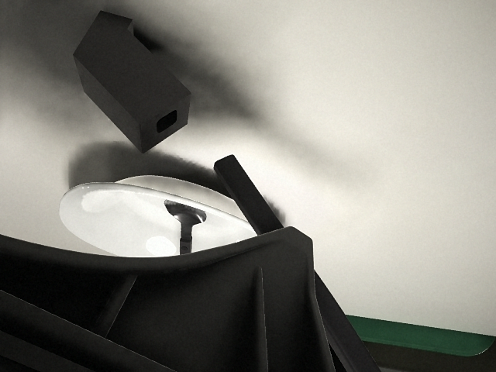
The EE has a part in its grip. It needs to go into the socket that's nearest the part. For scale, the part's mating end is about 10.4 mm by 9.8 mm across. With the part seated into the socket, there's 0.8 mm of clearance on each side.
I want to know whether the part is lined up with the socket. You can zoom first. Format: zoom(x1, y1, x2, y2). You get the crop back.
zoom(120, 40, 310, 230)
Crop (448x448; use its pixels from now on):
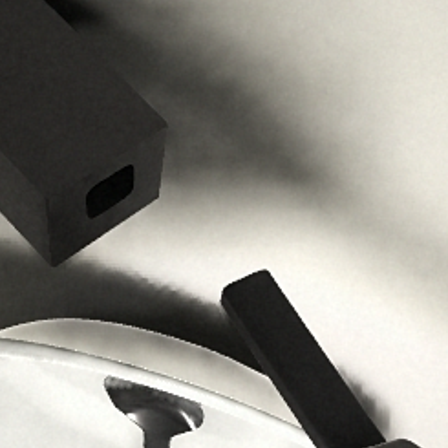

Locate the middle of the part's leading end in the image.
(241,282)

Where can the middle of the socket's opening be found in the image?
(110,192)

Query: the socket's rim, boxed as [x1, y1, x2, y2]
[85, 164, 134, 218]

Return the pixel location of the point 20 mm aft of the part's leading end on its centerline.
(300,371)

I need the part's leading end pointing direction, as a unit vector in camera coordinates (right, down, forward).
[-0.55, -0.82, 0.17]

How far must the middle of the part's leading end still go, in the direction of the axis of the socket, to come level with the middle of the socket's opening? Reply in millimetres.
31.2 mm

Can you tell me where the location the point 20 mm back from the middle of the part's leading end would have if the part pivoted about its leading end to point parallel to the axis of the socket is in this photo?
(317,359)

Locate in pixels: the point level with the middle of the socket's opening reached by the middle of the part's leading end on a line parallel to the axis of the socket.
(129,168)

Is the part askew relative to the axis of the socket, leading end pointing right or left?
Right

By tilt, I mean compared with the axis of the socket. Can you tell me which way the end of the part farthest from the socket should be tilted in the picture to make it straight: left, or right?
Right

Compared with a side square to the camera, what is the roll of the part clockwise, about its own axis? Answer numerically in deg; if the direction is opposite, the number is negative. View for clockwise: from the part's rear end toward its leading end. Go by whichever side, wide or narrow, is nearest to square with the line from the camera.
19

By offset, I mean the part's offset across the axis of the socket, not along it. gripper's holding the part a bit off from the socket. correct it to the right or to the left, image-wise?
to the left

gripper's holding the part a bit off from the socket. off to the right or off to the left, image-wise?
to the right

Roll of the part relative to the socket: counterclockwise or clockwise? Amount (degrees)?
Counterclockwise, 4°
